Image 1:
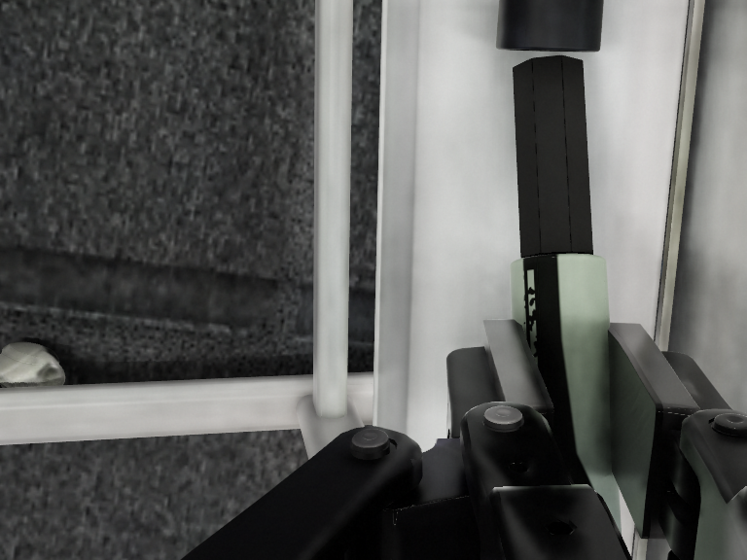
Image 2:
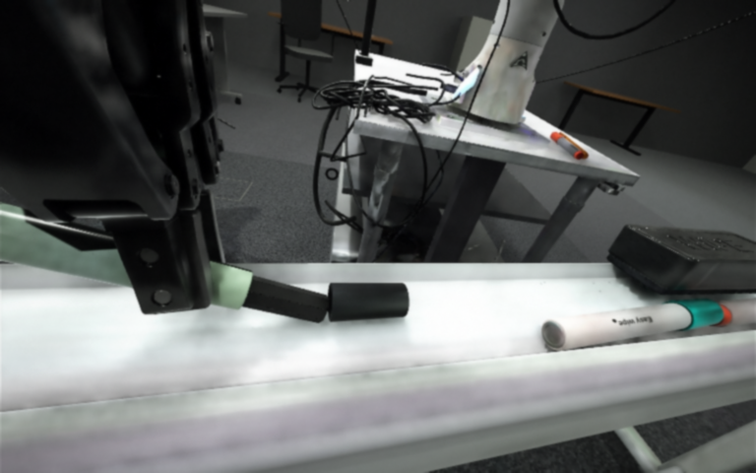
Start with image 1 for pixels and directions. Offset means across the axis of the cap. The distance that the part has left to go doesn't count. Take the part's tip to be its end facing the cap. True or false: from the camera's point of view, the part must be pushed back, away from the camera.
False

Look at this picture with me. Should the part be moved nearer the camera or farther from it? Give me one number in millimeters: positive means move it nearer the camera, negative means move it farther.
+3.3 mm

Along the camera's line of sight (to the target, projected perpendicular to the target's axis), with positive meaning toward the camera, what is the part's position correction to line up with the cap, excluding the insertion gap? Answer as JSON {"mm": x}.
{"mm": 3.3}

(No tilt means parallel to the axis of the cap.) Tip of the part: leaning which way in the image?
Left

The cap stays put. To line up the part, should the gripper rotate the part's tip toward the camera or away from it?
Rotate the tip 21° toward the camera.
